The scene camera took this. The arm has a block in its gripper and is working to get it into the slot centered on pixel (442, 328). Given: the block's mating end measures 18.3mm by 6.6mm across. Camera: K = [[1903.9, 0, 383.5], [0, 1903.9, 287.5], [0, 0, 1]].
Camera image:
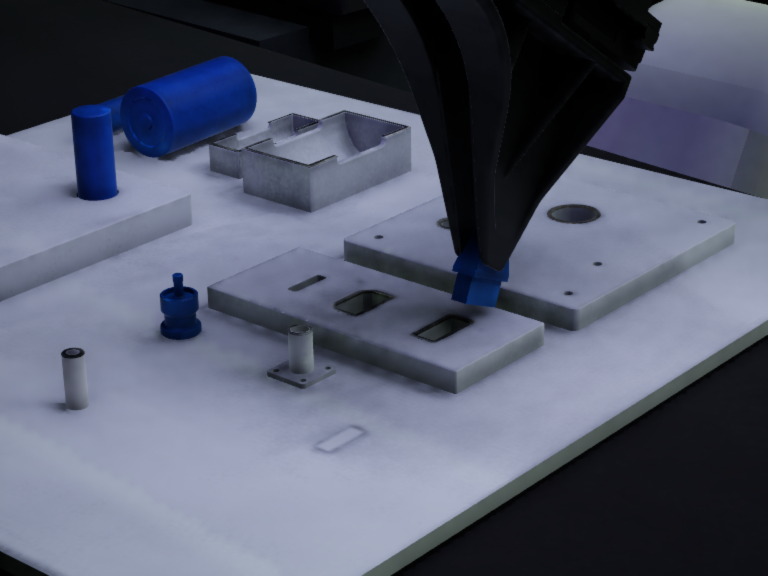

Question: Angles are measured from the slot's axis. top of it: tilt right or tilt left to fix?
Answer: left

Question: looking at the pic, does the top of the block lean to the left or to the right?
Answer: right

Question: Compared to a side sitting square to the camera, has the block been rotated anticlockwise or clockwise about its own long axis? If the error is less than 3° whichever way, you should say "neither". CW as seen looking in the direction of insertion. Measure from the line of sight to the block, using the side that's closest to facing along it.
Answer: Clockwise

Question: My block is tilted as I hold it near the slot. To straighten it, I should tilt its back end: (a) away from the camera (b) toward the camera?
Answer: b

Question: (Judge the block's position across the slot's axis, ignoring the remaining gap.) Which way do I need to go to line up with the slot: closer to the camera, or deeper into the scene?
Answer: Closer to the camera.

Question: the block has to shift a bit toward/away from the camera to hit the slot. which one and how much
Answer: toward, 9 mm

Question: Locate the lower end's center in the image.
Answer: [473, 303]

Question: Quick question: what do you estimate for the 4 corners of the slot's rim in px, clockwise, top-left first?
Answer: [414, 334], [451, 315], [470, 321], [434, 341]

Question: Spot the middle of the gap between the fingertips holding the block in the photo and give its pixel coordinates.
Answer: [478, 263]

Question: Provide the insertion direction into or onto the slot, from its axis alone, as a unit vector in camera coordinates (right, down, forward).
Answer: [0.02, 0.92, 0.40]

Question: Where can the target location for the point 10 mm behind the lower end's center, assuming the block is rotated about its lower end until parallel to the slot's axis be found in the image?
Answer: [473, 277]

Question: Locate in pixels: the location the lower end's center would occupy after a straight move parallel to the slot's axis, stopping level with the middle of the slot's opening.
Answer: [473, 316]

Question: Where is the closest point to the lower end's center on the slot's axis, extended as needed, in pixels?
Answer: [442, 314]

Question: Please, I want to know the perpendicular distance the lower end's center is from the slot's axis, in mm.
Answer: 14 mm
